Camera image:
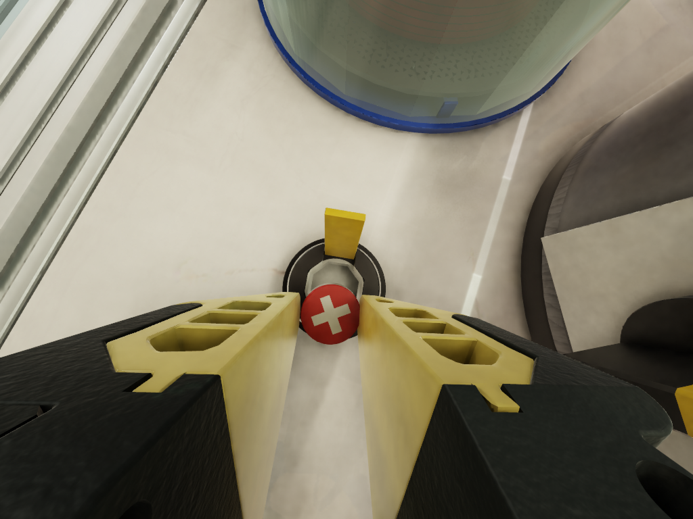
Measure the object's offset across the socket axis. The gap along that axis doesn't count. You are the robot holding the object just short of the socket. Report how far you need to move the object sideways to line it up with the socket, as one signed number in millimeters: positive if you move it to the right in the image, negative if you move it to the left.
+1.0 mm
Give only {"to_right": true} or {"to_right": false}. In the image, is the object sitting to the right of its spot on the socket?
{"to_right": false}
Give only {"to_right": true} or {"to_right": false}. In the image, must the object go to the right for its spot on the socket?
{"to_right": true}
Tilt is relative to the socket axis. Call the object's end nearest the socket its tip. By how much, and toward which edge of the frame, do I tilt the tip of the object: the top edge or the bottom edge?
8.0° toward the bottom edge
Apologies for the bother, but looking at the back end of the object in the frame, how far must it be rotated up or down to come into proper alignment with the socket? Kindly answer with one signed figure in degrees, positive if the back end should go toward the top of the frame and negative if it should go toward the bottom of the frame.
+8.0°
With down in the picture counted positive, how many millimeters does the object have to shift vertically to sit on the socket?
-7.7 mm
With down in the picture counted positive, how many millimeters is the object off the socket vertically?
7.7 mm
